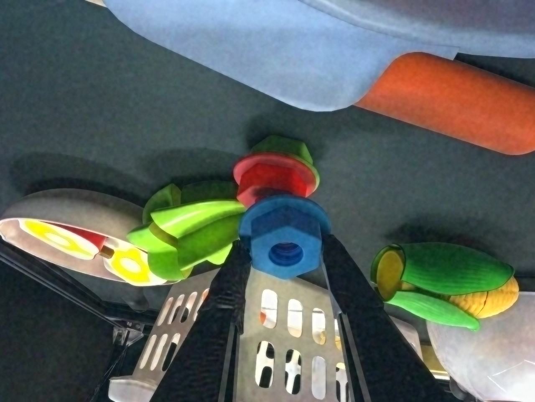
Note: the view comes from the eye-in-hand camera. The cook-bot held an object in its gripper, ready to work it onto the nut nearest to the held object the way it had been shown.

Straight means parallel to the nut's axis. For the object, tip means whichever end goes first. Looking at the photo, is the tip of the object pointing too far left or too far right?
It's pointing too far left.
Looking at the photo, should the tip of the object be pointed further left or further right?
It should be pointed further right.
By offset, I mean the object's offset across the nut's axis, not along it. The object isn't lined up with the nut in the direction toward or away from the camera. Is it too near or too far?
Too near
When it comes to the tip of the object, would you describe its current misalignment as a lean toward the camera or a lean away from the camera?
Away
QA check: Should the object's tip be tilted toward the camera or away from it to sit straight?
The tip should be tilted 23.8° toward the camera.
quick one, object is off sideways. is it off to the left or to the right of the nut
to the right
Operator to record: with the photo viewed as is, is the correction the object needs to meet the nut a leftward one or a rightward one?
Leftward
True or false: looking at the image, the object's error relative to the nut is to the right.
True
